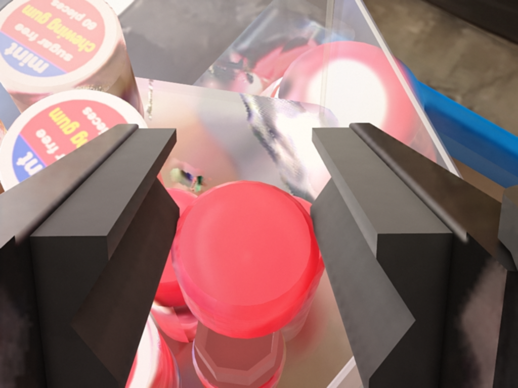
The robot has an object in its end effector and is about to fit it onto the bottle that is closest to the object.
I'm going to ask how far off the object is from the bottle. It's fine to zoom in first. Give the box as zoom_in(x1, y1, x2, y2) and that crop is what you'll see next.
zoom_in(90, 98, 380, 388)
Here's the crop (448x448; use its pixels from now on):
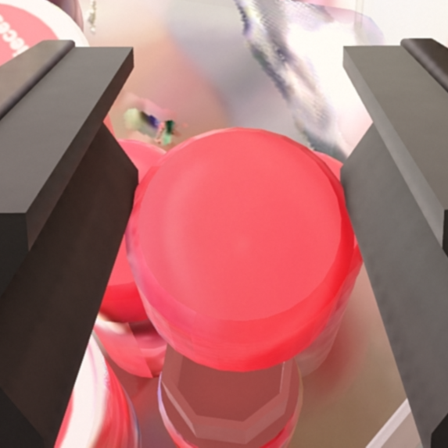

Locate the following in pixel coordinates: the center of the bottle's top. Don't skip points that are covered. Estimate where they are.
(228, 361)

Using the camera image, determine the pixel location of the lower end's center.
(240, 269)

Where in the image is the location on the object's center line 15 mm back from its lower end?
(240, 233)

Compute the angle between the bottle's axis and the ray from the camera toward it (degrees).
12.1

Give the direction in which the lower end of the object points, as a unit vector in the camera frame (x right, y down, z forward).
[-0.02, 0.43, 0.90]

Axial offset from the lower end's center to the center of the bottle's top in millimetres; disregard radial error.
Can't tell exactly when looking along the axis: probably 30 to 47 mm. A look from the side would help.

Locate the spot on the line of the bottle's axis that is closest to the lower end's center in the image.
(224, 309)

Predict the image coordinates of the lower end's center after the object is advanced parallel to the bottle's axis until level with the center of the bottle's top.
(241, 329)

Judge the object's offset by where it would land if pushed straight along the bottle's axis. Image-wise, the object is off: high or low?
High

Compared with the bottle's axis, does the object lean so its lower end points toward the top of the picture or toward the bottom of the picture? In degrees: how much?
0.1° down
